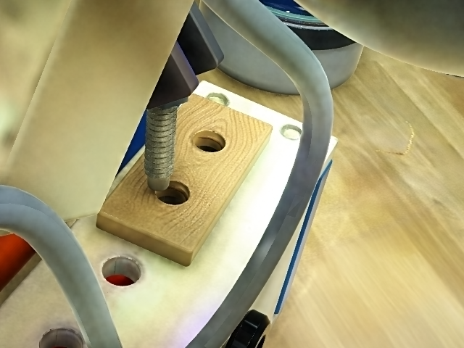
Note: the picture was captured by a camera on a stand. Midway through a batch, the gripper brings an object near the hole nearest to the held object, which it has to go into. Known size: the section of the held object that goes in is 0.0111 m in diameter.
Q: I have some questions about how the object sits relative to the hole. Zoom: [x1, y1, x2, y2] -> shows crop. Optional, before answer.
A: [80, 60, 230, 210]
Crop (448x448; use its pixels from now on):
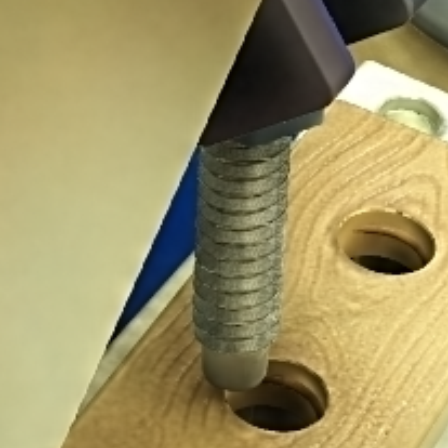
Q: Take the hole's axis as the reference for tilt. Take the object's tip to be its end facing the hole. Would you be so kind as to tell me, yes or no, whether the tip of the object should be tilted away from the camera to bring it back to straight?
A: Yes
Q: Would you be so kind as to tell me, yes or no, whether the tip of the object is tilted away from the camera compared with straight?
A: No
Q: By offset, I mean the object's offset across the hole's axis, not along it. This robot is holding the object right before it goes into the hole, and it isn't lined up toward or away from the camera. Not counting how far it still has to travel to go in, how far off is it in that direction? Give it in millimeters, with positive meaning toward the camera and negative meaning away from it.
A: +0.8 mm
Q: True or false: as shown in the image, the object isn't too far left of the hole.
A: False
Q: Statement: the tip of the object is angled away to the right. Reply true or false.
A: true
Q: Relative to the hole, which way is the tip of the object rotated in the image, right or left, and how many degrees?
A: Right, 6 degrees
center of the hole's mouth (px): (276, 393)
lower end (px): (233, 373)
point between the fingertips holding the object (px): (315, 69)
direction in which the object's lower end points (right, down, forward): [-0.08, 0.79, 0.60]
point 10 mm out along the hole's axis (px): (287, 338)
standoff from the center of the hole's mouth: 2.9 mm
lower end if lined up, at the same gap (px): (279, 377)
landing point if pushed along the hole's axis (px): (231, 390)
